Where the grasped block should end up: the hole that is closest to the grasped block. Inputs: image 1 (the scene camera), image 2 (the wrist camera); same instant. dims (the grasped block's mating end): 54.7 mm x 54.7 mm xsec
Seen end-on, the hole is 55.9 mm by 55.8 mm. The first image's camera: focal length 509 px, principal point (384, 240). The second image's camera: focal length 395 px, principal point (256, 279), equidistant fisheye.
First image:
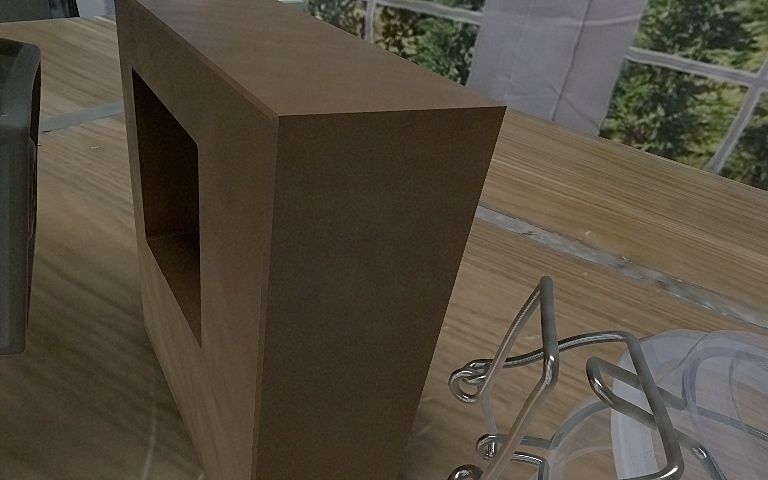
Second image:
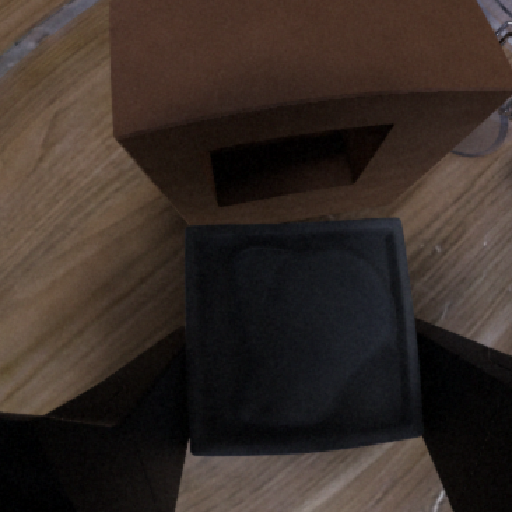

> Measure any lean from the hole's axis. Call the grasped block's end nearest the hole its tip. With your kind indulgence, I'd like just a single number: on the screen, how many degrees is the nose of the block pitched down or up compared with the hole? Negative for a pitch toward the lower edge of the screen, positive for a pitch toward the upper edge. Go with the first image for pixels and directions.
-12°
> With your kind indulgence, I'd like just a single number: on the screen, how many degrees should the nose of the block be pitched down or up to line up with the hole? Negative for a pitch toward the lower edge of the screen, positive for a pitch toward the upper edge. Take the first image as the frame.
+12°
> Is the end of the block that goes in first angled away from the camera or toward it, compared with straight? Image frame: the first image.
toward
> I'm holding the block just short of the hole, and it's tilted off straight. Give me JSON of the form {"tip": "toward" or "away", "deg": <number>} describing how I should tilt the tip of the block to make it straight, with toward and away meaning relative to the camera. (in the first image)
{"tip": "away", "deg": 2}
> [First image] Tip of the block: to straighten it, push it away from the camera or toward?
Away
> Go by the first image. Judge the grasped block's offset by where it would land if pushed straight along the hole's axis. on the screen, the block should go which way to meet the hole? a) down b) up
a
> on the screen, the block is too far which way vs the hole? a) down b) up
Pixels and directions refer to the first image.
b
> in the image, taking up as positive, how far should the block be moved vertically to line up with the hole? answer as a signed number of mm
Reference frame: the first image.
-7.0 mm
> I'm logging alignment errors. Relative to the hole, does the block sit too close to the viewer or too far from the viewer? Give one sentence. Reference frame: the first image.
It sits too far from the viewer.
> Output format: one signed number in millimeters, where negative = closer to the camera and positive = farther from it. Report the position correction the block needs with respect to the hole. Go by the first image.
-4.2
